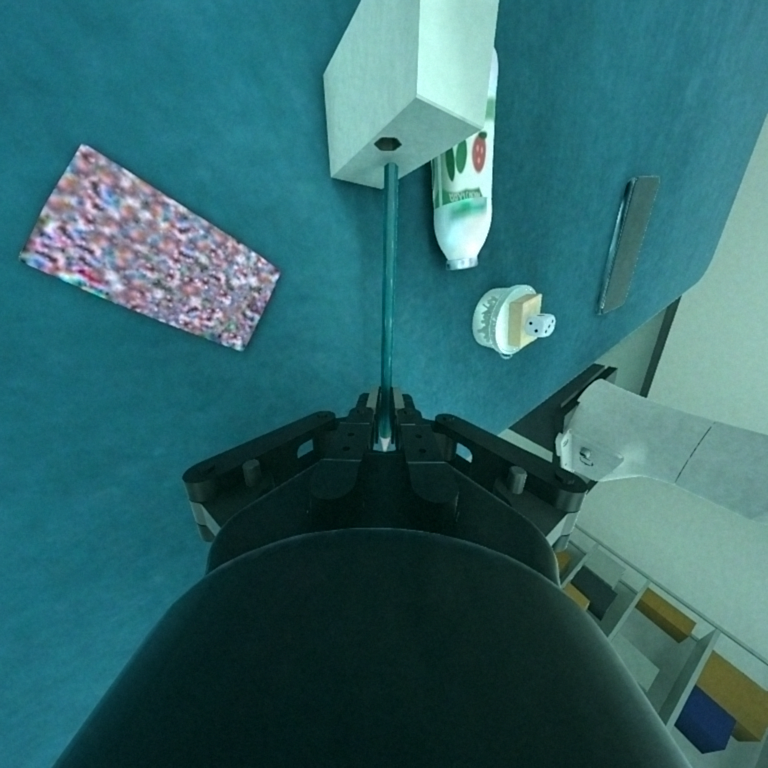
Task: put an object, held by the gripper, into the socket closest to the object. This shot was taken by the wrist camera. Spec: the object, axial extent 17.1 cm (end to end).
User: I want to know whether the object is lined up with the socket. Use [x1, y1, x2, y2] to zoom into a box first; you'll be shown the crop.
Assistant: [340, 120, 450, 230]
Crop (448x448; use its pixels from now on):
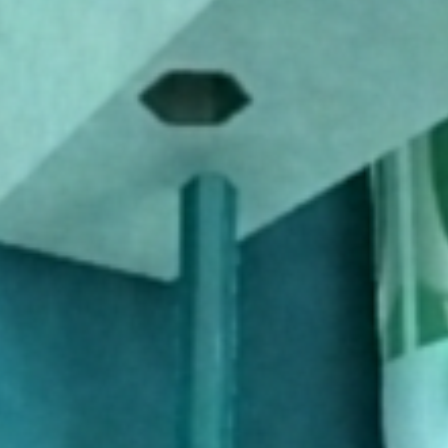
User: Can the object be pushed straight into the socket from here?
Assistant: Not yet. Tilt the object's tail end 5° away from the camera, pivoting on its leading end. Move the object 1.7 mm left and 11.6 mm toward the camera. Then push it straight in.
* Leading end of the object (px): (209,185)
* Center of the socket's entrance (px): (195,99)
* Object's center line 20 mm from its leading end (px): (205,374)
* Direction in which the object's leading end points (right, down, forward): [0.02, -0.95, -0.31]
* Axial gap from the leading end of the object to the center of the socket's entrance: 3.4 mm
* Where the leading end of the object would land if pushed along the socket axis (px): (209,150)
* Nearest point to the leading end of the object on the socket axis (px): (195,138)
